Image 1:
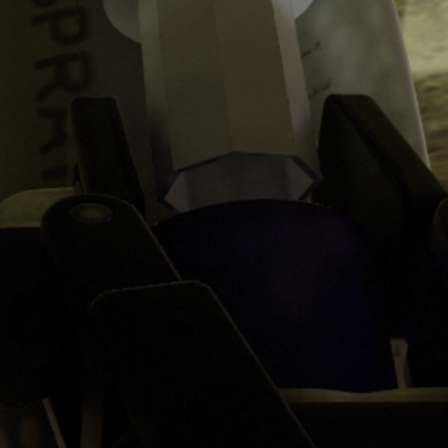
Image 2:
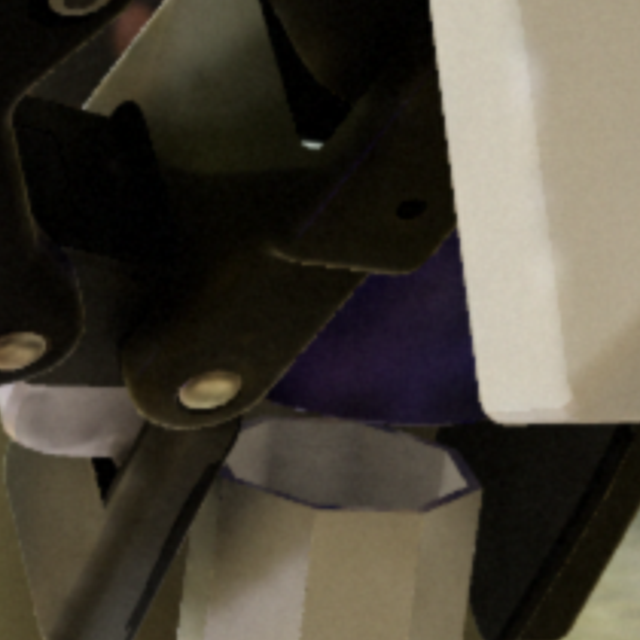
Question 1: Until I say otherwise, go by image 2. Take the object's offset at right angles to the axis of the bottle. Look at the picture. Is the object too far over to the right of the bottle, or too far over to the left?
left
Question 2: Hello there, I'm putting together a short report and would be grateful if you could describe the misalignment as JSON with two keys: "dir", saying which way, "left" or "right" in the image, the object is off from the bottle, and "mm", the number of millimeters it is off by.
{"dir": "left", "mm": 0.8}
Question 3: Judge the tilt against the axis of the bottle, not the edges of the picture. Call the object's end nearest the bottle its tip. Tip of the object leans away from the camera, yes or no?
Yes
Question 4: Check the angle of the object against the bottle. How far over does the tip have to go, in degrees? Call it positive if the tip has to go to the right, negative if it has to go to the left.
+3°
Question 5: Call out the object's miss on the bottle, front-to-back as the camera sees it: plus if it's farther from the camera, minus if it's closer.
+1.9 mm
